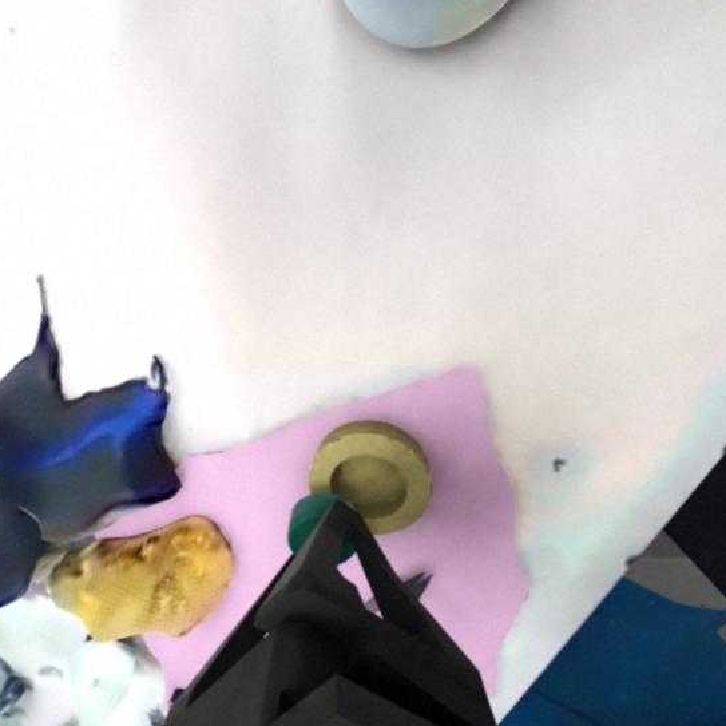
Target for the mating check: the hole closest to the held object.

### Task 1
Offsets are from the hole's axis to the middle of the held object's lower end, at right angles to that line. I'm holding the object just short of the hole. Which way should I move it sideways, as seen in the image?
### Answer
Right.

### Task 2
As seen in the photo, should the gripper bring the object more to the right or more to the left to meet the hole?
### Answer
It should bring it more to the right.

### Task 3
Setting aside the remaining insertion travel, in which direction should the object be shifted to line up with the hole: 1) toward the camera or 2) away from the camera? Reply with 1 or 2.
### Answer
1

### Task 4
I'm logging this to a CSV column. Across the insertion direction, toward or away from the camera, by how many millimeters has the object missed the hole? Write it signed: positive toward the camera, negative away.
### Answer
-21.1

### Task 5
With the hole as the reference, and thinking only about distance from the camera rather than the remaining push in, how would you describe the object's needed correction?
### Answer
Closer to the camera

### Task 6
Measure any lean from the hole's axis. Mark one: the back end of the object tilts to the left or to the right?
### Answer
right

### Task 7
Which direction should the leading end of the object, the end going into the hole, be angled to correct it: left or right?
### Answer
right

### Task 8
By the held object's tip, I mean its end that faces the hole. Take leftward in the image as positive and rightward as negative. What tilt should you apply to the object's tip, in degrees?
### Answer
-8°
